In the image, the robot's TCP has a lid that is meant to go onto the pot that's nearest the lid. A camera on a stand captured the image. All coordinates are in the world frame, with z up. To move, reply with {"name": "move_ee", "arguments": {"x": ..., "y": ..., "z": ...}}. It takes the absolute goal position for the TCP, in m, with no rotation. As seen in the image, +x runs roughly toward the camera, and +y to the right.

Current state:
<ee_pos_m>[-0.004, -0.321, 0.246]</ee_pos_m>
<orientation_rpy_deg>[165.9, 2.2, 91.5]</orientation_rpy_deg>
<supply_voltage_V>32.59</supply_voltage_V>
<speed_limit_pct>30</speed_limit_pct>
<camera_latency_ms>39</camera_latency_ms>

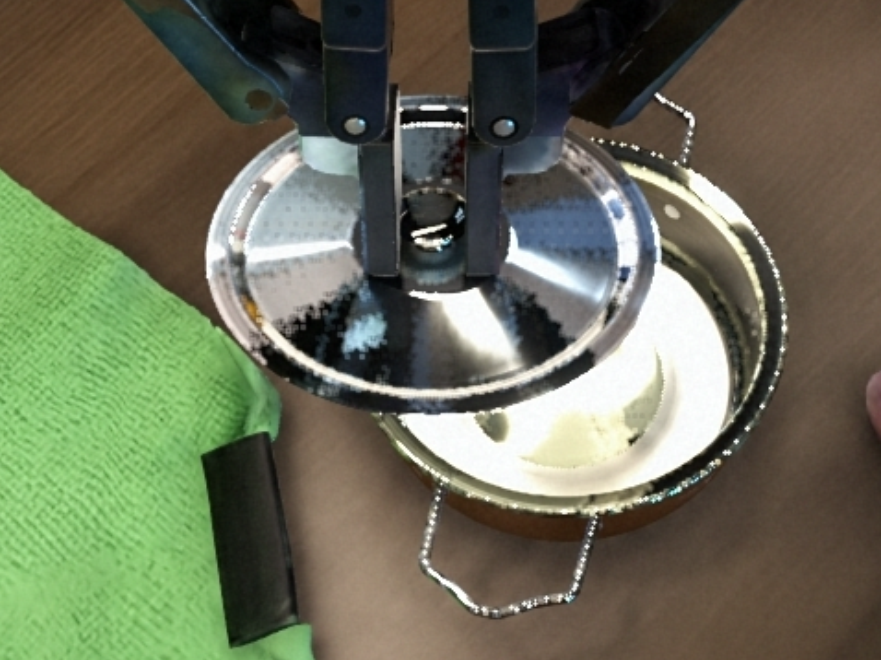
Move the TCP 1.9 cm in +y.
{"name": "move_ee", "arguments": {"x": -0.004, "y": -0.302, "z": 0.246}}
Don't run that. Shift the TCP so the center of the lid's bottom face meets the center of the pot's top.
{"name": "move_ee", "arguments": {"x": -0.003, "y": -0.292, "z": 0.221}}
